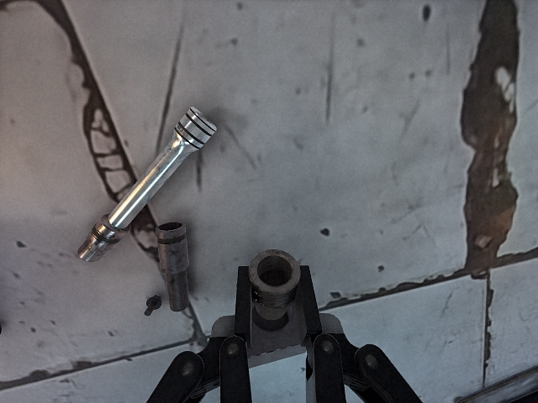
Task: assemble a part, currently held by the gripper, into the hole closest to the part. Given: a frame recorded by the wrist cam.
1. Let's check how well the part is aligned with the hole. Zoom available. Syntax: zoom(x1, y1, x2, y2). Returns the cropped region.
zoom(240, 250, 340, 350)
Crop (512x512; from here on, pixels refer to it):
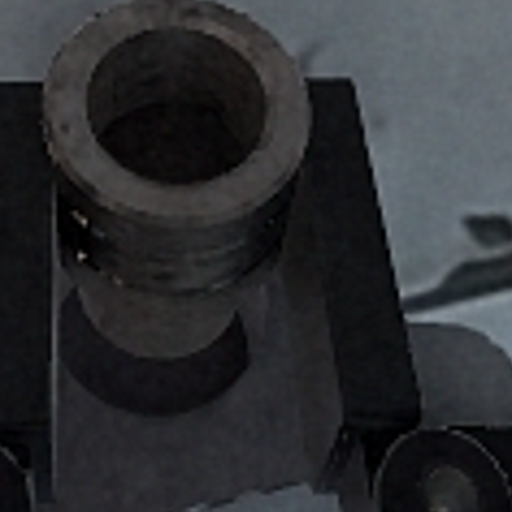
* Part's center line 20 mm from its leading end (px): (166, 199)
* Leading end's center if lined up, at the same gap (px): (157, 275)

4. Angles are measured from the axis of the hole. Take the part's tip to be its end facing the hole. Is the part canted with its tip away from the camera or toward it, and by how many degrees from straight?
Tip toward the camera, 5°

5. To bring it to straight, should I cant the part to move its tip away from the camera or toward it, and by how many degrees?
Tip away from the camera, 5°
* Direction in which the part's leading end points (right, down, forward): [-0.04, 0.79, 0.62]
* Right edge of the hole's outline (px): (267, 307)
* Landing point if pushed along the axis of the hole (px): (157, 291)
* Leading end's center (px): (159, 274)

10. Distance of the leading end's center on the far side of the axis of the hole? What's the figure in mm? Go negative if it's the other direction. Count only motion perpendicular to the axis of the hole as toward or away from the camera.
0

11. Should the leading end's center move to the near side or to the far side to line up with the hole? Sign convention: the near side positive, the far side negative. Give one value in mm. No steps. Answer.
0
